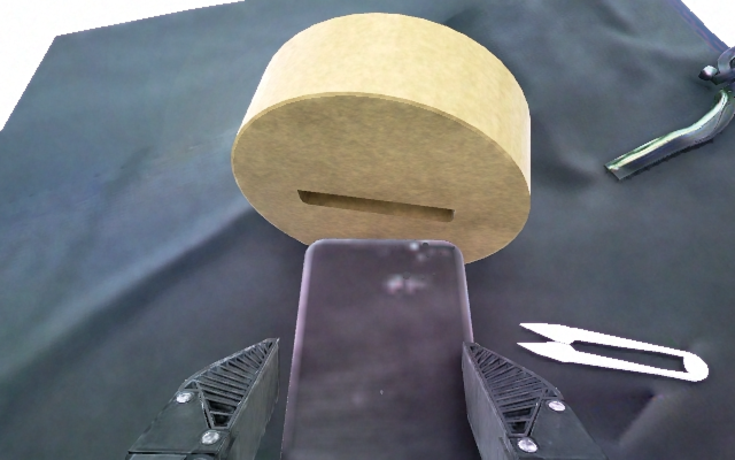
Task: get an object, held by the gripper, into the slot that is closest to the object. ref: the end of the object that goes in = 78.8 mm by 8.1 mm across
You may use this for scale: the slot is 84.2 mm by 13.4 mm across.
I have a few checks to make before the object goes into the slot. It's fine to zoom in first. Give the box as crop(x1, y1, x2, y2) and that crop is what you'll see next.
crop(140, 10, 590, 460)
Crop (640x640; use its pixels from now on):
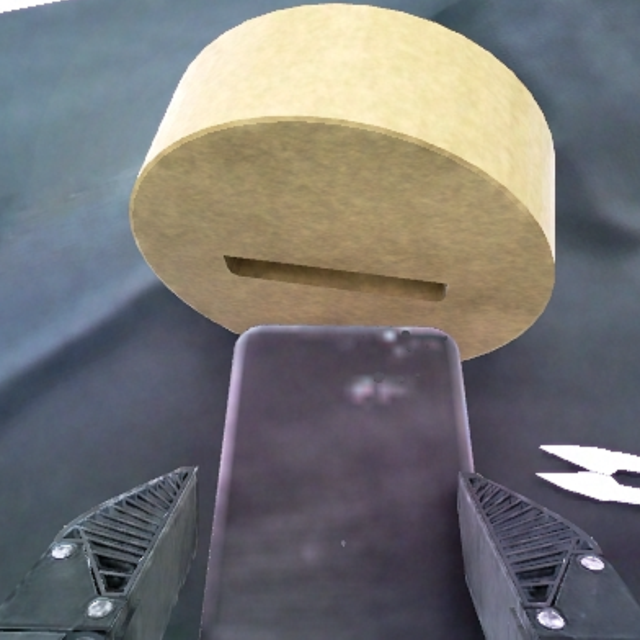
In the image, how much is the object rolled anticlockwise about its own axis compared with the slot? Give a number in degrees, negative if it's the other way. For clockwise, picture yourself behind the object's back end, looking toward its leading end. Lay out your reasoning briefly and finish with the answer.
Across its leading end, its midline runs from [253, 329] to [439, 332]
Matched to the slot, that would run from [254, 331] to [440, 330]
So it's rolled about 2° clockwise
Answer: -2
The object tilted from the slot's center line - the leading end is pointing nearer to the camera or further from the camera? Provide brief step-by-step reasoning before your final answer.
If it were straight, the object would be seen about 63° from end-on
It's seen about 58° from end-on
Its back end leans 63 - 58 = 5° nearer to the camera, so its leading end points further from the camera
Answer: further
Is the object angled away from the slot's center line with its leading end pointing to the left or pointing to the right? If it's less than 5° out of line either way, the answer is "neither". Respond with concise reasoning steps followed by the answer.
Leading end at [346, 330]
50 mm back along its center line: [346, 464]
If it were straight, that would be at [320, 465]
The difference has a component of 24.4 px to the right
At about 3.13 px/mm, that's 24.4 / 3.13 = 7.8 mm
Its back end leans asin(7.8 / 50) = 9° that way, so its leading end points to the left
Answer: left
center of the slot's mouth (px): [333, 279]
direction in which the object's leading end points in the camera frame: [0.02, -0.83, 0.56]
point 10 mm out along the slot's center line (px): [328, 301]
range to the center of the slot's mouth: 22.5 cm
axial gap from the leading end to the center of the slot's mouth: 19.1 mm
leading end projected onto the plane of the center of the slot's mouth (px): [354, 286]
